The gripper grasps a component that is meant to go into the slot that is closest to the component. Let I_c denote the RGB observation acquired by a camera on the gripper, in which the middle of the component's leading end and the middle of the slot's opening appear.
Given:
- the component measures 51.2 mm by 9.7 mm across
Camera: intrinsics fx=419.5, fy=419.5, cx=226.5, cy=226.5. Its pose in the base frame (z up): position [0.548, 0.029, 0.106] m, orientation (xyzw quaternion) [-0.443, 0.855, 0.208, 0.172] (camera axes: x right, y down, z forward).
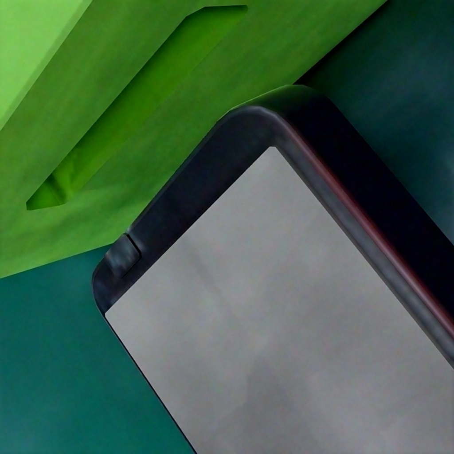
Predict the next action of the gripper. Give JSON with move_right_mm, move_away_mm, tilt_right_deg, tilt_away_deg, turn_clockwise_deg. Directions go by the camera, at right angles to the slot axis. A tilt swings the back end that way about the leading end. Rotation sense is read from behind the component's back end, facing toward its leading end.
{"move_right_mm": 0.1, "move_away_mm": 5.9, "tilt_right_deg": -3, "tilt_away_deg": 2, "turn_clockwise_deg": 8}
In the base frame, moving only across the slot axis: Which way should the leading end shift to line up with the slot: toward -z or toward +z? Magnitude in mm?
4.9 mm -z
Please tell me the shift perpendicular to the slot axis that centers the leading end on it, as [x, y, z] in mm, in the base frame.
[0.0, 3.3, -4.9]
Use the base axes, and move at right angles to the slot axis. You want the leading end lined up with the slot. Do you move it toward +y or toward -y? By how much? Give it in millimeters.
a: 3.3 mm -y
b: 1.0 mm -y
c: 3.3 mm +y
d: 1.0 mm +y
c
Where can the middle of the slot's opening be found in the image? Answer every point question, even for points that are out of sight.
(121, 121)
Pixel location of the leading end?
(167, 192)
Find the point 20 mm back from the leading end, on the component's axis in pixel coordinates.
(248, 302)
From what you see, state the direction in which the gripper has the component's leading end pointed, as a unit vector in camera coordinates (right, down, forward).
[-0.60, -0.79, 0.14]
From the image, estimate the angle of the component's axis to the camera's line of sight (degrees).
73.1
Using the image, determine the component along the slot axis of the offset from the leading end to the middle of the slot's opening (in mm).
16.0
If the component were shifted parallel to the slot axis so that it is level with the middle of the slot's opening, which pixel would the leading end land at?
(111, 106)
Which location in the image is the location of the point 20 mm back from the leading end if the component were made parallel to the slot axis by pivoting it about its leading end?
(241, 306)
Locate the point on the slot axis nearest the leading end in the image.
(173, 199)
